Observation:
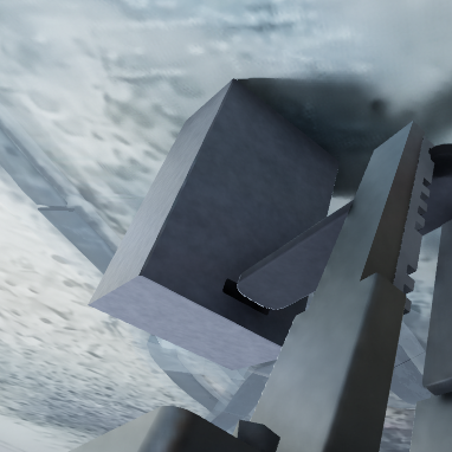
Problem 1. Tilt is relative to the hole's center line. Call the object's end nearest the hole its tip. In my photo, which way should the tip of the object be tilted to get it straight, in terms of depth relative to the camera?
Toward the camera
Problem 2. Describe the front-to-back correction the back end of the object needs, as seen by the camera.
Leaning away from the camera
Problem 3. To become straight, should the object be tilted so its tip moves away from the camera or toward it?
It should be tilted so its tip moves toward the camera.
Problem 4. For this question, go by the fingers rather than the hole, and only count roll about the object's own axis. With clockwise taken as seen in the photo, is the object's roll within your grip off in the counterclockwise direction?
Yes
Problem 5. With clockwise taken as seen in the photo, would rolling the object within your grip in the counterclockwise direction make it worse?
Yes
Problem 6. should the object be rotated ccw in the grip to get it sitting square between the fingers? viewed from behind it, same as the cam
no
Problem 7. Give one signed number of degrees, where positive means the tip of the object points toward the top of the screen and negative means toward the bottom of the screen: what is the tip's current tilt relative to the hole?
-5
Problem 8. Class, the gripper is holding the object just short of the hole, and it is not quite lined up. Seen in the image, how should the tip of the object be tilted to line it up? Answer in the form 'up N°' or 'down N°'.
up 5°
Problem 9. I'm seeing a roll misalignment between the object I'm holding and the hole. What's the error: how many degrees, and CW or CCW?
4° CW
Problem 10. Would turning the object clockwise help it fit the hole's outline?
No.
